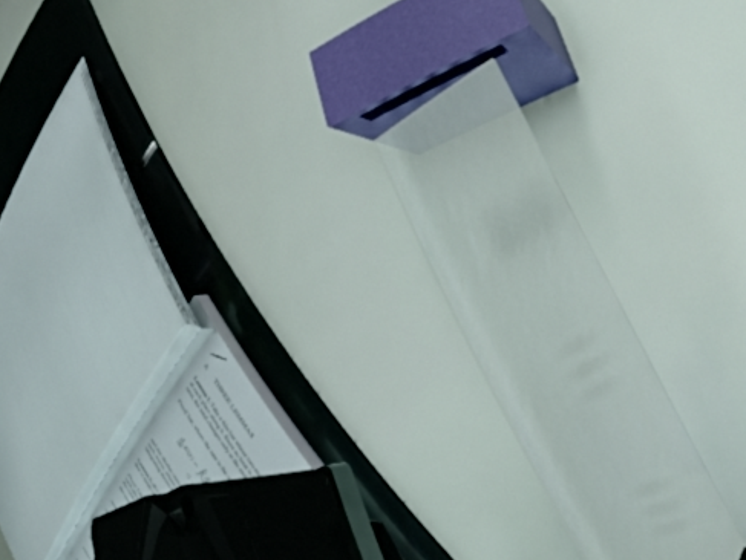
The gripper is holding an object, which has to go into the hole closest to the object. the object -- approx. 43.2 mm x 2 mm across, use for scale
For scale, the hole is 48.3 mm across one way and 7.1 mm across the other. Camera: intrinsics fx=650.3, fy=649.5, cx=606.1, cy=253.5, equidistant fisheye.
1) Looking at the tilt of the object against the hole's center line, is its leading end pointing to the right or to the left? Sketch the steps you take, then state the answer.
Leading end at [431, 101]
50 mm back along its center line: [508, 261]
If it were straight, that would be at [488, 270]
The difference has a component of 21.9 px to the right
At about 3.79 px/mm, that's 21.9 / 3.79 = 5.8 mm
Its rear end leans asin(5.8 / 50) = 7° that way, so its leading end points to the left
Answer: Left
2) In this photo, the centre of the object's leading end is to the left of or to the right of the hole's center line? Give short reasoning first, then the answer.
Leading end at [431, 101], hole at [431, 83]
Gap along the axis ≈ 7.7 mm
Pushed straight in, it lands at [423, 78]
Its miss has a component of 6.1 px to the left
Scale that way ≈ 3.48 px/mm
Offset = 6.1 / 3.48 = 1.8 mm
Answer: Left
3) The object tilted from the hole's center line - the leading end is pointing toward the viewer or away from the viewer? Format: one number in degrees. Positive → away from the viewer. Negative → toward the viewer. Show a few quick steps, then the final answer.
If it were straight, the object would be seen about 68° from end-on
It's seen about 67° from end-on
Its rear end leans 68 - 67 = 1° toward the viewer, so its leading end points away from the viewer
Answer: 1
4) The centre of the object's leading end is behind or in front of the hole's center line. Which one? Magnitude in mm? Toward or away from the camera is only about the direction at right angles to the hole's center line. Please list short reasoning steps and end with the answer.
Leading end at [431, 101], hole at [431, 83]
Gap along the axis ≈ 7.7 mm
Pushed straight in, it lands at [423, 78]
Its miss has a component of 8.1 px toward the viewer
Scale that way ≈ 1.38 px/mm
Offset = 8.1 / 1.38 = 5.9 mm
Answer: 5.9 mm in front
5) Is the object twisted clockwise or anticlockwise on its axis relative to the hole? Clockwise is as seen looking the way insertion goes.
Anticlockwise
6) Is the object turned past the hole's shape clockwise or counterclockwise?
counterclockwise
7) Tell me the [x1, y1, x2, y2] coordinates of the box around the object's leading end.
[372, 58, 495, 142]
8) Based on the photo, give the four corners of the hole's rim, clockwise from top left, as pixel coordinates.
[358, 116], [501, 44], [509, 51], [371, 121]
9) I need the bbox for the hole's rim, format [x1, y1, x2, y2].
[358, 44, 509, 121]
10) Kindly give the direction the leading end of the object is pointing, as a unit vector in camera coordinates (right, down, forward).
[-0.46, -0.89, 0.07]
